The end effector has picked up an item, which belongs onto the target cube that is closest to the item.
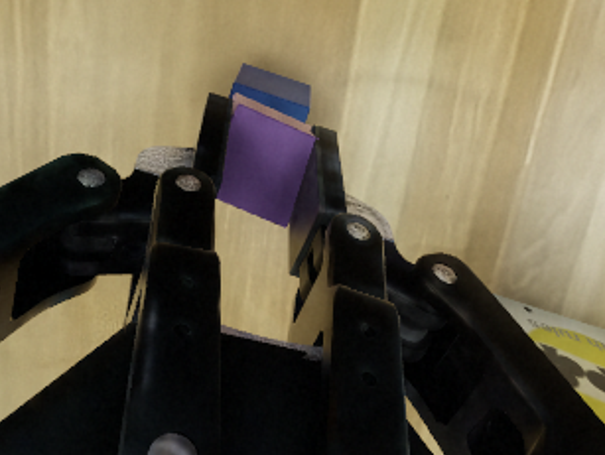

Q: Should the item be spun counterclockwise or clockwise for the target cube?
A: Counterclockwise
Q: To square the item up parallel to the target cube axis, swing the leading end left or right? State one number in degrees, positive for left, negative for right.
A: -7
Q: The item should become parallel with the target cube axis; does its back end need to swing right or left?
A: left
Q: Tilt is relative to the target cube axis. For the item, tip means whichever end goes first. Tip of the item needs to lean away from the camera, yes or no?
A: No
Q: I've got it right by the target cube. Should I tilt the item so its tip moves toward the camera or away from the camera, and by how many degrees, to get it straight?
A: Tip toward the camera, 13°
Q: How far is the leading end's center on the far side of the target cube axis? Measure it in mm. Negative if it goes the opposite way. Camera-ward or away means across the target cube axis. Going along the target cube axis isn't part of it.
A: 0.9
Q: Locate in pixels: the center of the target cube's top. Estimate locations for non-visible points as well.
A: [259, 131]
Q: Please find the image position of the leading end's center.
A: [256, 147]
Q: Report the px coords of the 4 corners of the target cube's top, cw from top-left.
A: [233, 81], [311, 108], [284, 178], [209, 153]
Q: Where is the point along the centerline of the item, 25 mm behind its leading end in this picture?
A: [262, 166]
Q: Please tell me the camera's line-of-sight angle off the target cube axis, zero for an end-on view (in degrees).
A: 21°
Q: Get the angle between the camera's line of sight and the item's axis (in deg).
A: 12°
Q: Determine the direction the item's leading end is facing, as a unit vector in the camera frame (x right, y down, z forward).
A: [-0.07, -0.13, 0.99]
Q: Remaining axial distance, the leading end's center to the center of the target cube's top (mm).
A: 11.6 mm
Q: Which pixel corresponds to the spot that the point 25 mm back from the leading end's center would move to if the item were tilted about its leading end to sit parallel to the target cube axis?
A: [247, 183]
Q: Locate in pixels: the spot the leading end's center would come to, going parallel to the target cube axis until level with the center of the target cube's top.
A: [259, 133]
